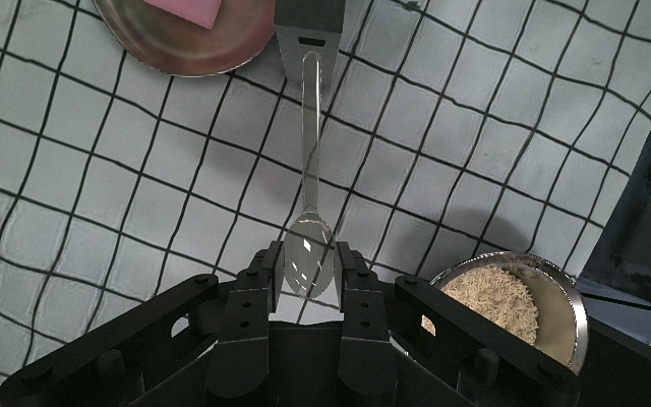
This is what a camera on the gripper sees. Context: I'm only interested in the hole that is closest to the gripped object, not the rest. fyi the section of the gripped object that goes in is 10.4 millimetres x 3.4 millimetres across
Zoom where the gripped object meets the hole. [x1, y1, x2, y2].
[250, 0, 370, 120]
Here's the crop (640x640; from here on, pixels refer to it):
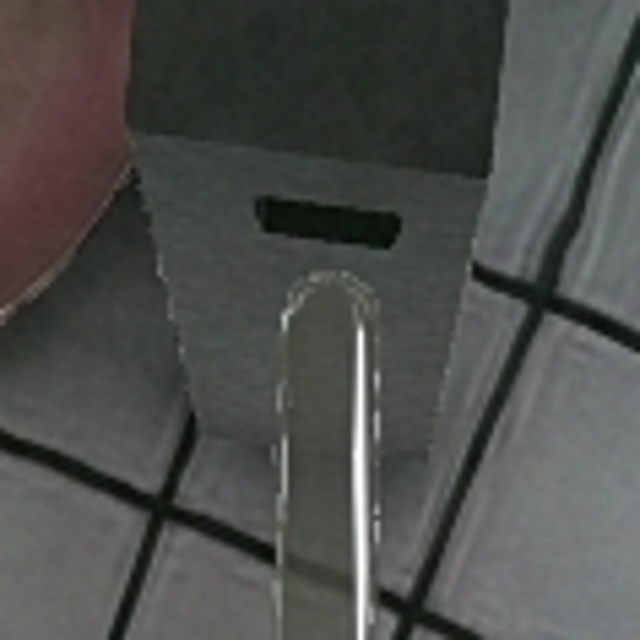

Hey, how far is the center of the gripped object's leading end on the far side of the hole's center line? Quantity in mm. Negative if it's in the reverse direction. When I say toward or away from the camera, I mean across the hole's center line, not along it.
3.0

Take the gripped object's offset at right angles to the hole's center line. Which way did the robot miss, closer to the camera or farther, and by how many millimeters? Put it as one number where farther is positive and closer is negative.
+3.0 mm

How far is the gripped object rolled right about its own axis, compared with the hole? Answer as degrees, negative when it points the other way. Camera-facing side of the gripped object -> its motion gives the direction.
1

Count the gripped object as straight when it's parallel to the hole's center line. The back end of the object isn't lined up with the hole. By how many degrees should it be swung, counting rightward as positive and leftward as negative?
-5°

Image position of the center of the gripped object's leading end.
(330, 275)

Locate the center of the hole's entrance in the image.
(327, 223)

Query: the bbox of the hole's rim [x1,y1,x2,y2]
[253, 196, 402, 249]

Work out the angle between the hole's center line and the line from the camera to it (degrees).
65 degrees

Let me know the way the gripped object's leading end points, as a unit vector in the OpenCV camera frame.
[0.02, -0.99, -0.11]

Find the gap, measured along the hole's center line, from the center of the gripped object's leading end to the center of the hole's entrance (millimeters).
3.4 mm

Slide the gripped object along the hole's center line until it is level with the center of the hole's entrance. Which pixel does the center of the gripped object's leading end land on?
(334, 239)
